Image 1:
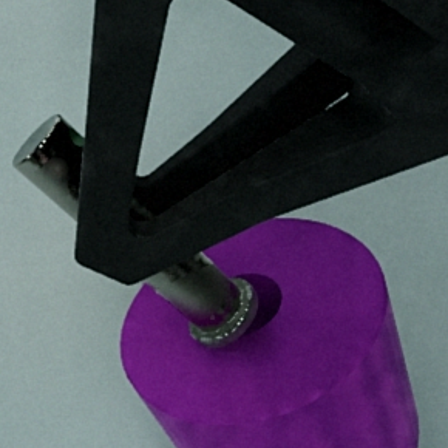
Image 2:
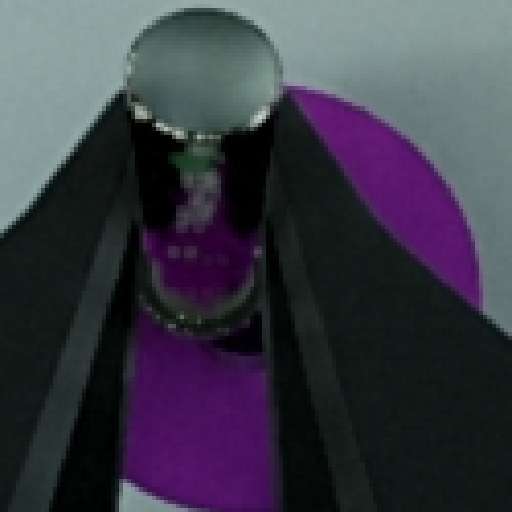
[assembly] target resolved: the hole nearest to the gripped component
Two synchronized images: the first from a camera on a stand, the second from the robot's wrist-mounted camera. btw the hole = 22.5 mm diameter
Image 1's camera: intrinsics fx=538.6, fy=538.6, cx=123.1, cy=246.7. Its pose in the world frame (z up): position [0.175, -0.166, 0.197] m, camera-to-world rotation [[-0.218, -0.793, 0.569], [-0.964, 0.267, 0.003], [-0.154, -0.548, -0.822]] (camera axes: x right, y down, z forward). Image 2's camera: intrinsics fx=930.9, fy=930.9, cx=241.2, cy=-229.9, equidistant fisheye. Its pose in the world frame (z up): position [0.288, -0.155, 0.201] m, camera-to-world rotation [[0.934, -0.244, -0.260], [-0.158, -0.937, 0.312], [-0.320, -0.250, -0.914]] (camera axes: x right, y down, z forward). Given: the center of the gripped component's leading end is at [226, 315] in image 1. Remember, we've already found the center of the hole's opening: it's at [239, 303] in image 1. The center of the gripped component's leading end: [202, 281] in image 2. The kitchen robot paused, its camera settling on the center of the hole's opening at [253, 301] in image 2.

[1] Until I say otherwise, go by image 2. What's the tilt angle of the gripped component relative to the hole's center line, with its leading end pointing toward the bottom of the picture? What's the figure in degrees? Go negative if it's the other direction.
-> 17.4

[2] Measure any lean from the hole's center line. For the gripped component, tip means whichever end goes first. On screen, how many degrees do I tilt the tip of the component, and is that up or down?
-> 17.4°, up

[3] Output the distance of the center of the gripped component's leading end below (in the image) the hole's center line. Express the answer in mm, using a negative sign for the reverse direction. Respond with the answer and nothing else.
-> -3

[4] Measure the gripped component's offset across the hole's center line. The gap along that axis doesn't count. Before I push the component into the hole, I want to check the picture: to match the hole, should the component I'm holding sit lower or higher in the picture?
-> lower

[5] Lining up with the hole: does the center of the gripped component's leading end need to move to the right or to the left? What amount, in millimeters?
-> right, 8 mm

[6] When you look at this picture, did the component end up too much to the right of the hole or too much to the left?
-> left

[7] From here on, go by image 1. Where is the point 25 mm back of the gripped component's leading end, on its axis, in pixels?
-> [162, 256]

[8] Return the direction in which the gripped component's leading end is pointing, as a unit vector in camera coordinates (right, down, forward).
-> [0.68, 0.60, 0.42]

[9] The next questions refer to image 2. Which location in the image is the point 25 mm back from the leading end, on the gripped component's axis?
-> [202, 223]

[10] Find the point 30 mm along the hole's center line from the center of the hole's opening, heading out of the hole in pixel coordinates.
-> [261, 306]

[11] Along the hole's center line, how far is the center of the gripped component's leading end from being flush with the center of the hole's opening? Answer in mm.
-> 5 mm

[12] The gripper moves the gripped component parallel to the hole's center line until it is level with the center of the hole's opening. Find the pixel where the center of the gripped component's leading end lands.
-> [202, 281]

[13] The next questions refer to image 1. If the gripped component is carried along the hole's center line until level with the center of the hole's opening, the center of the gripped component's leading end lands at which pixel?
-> [232, 328]

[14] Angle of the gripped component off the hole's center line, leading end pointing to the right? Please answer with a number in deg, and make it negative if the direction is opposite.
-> 17.0

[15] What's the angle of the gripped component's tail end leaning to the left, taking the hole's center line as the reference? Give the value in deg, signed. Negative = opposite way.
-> 17.0

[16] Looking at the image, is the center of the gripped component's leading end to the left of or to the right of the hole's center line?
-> left

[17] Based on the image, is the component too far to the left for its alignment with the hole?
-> Yes
